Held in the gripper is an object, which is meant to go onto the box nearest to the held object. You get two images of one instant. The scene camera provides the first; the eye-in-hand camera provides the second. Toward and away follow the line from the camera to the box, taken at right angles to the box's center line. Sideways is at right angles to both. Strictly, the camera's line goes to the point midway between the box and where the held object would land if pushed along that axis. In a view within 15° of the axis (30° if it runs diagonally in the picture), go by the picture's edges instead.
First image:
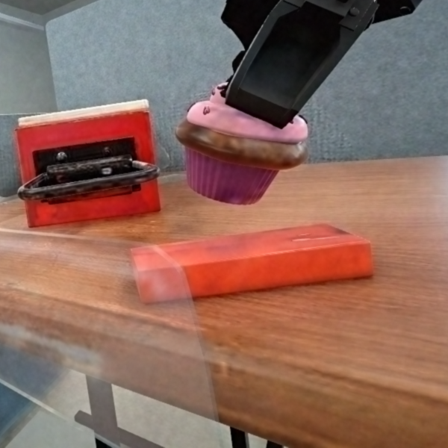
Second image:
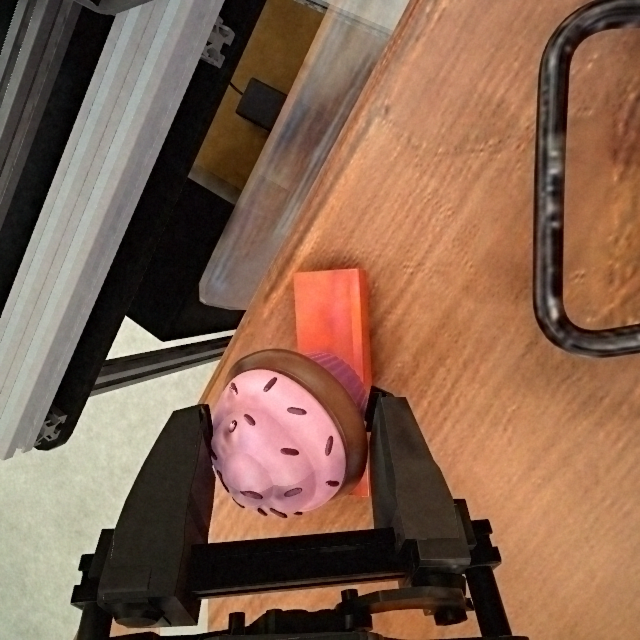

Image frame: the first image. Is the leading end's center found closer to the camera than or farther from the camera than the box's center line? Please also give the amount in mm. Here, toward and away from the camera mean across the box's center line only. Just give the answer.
5 mm farther
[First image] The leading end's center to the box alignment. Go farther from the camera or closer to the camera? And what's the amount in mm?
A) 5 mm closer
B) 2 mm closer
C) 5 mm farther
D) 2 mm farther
A
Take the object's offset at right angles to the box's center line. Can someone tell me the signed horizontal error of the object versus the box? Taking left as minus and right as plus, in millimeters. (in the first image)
-4 mm
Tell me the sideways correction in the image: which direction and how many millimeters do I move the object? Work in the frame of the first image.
Right, 4 mm
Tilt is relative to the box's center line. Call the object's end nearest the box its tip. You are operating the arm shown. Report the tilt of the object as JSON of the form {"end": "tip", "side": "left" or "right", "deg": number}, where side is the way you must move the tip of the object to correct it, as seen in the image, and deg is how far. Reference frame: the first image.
{"end": "tip", "side": "right", "deg": 19}
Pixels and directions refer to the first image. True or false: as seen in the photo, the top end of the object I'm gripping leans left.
False
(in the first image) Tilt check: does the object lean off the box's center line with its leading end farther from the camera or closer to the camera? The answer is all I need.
Farther
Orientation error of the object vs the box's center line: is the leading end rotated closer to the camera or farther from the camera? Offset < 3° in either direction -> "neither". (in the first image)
Farther
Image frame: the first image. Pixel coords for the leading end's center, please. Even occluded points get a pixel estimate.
(221, 191)
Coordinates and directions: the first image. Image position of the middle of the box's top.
(238, 244)
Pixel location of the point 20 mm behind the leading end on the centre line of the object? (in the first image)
(232, 148)
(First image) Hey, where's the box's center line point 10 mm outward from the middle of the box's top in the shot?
(235, 222)
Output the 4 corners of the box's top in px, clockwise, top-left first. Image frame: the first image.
(129, 247), (324, 222), (373, 240), (137, 270)
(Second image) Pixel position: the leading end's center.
(329, 390)
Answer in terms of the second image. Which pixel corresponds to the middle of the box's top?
(330, 383)
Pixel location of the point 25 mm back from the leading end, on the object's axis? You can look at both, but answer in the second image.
(290, 427)
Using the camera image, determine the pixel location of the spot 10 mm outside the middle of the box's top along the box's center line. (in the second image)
(323, 389)
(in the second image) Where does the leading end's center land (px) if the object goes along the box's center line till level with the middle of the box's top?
(345, 378)
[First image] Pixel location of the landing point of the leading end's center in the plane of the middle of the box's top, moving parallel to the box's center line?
(227, 240)
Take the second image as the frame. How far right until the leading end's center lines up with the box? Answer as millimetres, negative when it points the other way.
-6
